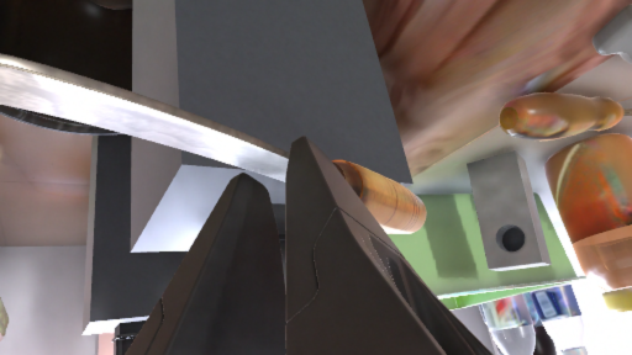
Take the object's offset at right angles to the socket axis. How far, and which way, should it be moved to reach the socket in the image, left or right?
2.7 mm right
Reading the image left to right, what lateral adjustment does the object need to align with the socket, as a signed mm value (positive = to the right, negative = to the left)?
+2.7 mm
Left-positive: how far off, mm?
2.7 mm
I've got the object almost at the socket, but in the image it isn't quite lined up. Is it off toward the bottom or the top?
bottom
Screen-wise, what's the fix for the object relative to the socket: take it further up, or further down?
Take it further up on the screen.
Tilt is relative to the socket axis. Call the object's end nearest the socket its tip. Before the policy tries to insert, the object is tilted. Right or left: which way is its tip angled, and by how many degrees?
Left, 10 degrees
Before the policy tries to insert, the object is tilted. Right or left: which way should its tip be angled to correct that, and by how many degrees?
Right, 10 degrees
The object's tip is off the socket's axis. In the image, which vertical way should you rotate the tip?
Down
